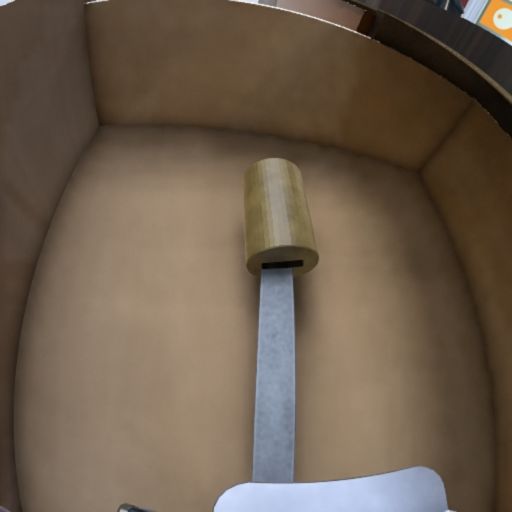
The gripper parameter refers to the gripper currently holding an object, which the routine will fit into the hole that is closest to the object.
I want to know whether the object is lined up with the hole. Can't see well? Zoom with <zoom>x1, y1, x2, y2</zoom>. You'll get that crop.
<zoom>200, 210, 390, 400</zoom>
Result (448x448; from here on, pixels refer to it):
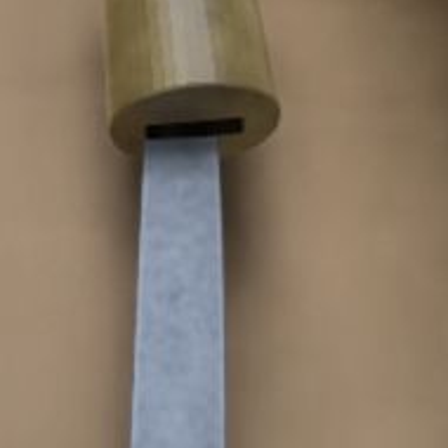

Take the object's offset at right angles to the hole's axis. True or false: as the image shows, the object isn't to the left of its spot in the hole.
False

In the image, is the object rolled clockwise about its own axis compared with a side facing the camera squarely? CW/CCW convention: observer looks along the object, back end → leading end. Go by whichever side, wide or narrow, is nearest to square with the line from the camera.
No

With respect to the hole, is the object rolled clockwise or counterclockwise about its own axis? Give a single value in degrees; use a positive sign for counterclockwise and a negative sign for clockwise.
6

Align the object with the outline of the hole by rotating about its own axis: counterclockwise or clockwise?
Clockwise

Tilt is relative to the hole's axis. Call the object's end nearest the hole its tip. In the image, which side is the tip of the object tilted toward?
Right

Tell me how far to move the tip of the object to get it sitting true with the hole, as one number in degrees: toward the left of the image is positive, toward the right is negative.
5°

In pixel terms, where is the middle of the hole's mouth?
[195, 129]

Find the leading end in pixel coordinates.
[181, 140]

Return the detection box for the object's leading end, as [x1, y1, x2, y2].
[143, 135, 218, 144]

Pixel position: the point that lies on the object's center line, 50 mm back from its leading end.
[179, 387]

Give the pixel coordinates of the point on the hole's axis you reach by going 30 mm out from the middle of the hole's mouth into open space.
[211, 269]

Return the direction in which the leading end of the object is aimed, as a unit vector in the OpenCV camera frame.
[0.03, -0.88, 0.48]

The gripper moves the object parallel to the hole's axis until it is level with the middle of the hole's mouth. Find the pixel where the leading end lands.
[180, 130]
